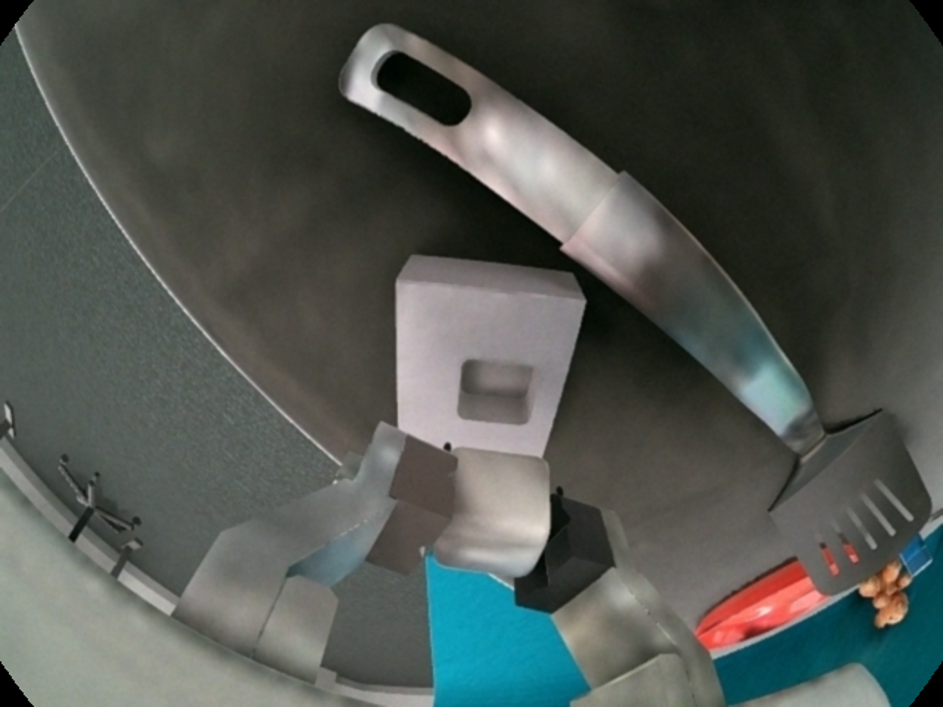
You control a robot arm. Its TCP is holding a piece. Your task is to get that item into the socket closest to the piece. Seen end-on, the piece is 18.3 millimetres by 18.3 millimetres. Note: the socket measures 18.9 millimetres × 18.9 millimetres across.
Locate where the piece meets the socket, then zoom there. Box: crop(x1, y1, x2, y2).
crop(350, 280, 670, 600)
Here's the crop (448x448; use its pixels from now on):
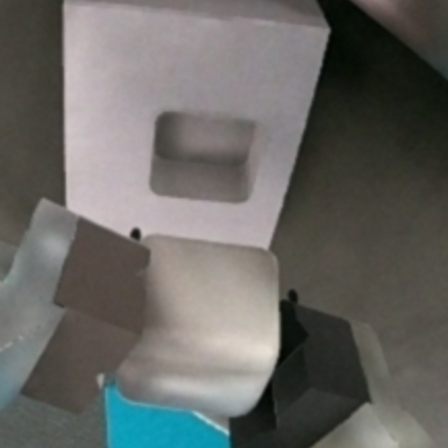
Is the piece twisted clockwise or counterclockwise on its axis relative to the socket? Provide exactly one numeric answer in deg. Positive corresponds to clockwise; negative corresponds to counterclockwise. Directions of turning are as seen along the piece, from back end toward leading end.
-1
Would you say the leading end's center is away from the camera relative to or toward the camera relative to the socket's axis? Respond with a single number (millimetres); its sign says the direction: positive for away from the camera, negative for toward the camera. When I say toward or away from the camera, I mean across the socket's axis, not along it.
0
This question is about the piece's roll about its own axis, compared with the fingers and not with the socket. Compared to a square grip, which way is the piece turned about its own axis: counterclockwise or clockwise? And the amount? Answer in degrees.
21° counterclockwise
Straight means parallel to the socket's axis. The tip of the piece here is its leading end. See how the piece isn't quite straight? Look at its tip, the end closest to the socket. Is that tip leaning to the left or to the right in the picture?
Right
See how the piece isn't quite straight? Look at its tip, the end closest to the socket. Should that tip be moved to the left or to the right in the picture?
Left
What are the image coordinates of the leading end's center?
(202, 272)
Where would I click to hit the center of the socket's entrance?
(205, 160)
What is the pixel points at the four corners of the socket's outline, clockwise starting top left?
(155, 109), (269, 121), (249, 204), (147, 194)
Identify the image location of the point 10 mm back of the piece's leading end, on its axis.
(195, 333)
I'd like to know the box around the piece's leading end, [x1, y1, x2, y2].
[136, 223, 278, 312]
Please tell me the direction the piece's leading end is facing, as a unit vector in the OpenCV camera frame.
[0.12, -0.55, 0.82]
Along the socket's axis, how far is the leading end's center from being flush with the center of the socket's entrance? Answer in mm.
25 mm
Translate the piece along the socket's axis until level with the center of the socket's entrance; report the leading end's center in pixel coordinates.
(203, 159)
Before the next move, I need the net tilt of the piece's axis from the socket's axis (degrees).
4
